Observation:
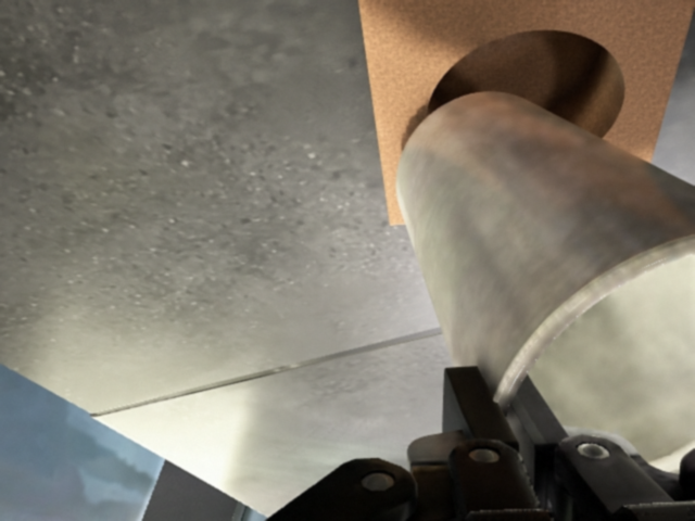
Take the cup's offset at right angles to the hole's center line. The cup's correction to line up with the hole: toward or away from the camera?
Toward
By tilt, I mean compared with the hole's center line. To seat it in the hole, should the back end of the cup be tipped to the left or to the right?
left
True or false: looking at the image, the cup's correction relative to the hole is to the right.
True
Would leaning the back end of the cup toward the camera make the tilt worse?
Yes
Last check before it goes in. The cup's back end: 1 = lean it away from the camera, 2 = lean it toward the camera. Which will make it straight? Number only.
1
